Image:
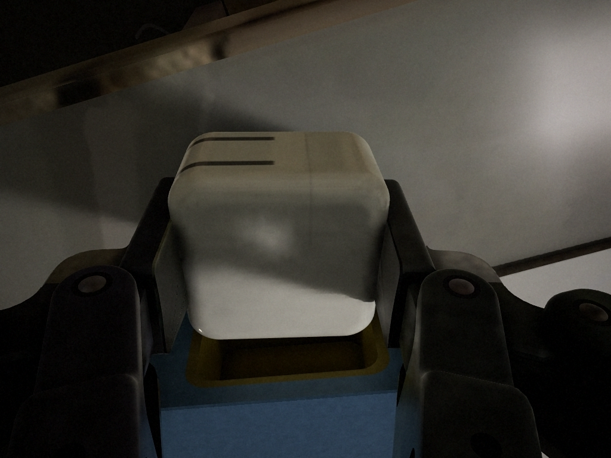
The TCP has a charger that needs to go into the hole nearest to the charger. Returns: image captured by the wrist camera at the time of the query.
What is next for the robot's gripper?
Tilt the charger's rear end 4.2 degrees left and 2.8 degrees toward the camera, pivoting on its leading end. Then guide it straight in.
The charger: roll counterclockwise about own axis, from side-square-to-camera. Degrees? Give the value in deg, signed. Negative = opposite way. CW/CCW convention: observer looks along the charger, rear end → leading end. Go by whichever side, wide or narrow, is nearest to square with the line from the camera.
-0.2
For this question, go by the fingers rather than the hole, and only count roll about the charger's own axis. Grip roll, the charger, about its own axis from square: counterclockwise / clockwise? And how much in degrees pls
Counterclockwise, 0.5 degrees
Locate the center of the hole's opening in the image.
[286, 327]
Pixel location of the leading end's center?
[282, 305]
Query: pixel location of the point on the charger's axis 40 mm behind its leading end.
[279, 170]
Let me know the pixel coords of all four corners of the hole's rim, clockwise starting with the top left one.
[208, 295], [362, 283], [381, 367], [194, 382]
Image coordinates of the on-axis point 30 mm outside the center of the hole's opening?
[277, 244]
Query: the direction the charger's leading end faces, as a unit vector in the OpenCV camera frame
[-0.01, 0.83, 0.55]
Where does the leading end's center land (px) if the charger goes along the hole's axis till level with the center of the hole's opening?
[285, 327]
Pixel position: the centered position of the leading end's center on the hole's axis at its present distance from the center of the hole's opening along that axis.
[284, 305]
